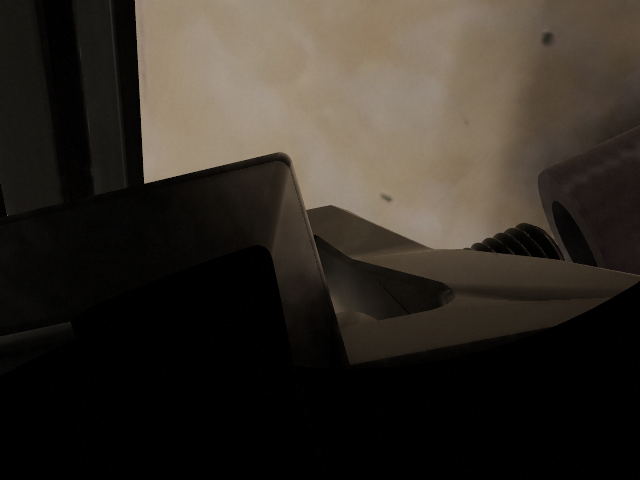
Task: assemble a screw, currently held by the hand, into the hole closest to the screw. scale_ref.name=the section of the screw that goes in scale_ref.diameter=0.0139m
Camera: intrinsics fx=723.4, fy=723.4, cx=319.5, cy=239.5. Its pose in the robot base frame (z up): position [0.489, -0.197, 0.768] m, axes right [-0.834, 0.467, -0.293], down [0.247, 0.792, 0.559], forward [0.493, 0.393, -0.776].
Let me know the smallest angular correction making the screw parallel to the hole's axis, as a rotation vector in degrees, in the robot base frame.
[-3, 12, 7]

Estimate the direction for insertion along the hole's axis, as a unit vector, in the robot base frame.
[-0.91, 0.05, -0.42]

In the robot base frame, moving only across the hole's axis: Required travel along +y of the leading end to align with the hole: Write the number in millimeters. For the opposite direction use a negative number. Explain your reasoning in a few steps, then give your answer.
Move down in the image ≈ 0.2 mm, along [-0.19, 0.84, 0.50]
Move farther from the camera ≈ 10.8 mm, along [0.38, 0.53, -0.75]
y: 0.2 × 0.84 + 10.8 × 0.53 = 5.9 mm
Answer: 5.9

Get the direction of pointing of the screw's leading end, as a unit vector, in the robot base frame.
[-0.78, 0.18, -0.60]

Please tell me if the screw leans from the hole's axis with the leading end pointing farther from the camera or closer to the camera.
farther

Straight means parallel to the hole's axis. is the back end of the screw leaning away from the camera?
no

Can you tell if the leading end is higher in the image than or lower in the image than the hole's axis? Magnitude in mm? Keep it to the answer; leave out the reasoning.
higher, 0.2 mm

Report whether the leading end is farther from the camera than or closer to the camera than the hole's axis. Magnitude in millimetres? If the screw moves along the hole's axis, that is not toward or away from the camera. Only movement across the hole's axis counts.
closer, 10.8 mm

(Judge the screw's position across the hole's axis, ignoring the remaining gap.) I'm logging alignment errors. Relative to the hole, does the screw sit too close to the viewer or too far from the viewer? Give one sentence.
It sits too close to the viewer.
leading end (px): (548, 258)
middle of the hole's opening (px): (576, 247)
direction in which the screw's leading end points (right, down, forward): [0.91, -0.38, 0.15]
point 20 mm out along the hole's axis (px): (468, 295)
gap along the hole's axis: 6.9 mm
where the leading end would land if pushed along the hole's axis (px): (589, 240)
